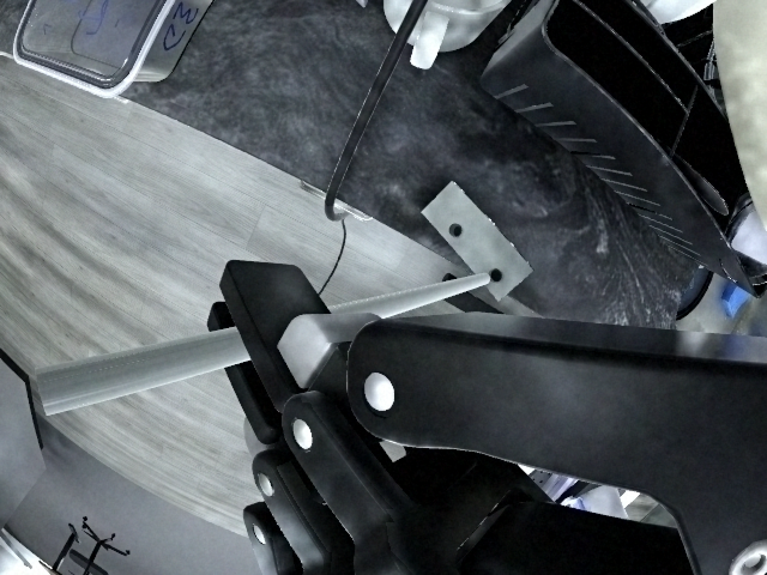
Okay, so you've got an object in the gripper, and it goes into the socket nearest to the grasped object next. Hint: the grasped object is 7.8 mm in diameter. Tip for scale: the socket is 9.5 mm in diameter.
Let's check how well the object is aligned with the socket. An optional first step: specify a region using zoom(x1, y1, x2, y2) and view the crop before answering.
zoom(430, 210, 550, 330)
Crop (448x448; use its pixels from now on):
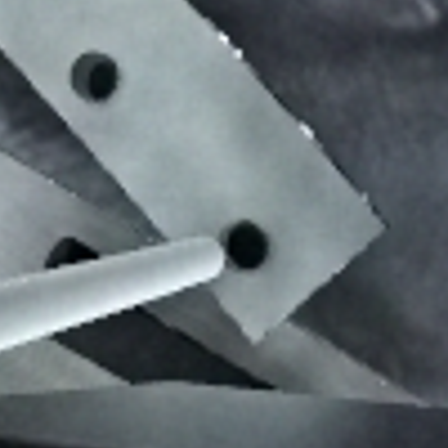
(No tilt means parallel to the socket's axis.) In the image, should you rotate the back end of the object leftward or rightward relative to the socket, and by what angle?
Rightward, 7°
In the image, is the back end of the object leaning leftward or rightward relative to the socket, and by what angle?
Leftward, 7°
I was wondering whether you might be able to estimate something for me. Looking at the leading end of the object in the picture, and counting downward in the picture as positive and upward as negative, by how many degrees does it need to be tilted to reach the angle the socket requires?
+2°
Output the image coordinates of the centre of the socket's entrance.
x=242, y=246
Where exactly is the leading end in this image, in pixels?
x=203, y=258
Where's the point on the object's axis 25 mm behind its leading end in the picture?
x=161, y=269
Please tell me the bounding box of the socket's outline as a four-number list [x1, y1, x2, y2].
[216, 220, 268, 273]
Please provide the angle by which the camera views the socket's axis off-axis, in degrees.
7
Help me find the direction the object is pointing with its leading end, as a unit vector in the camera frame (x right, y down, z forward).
[0.54, -0.10, 0.84]
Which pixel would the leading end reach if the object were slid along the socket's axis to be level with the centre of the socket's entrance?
x=206, y=257
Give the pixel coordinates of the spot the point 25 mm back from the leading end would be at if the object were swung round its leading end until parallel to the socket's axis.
x=180, y=263
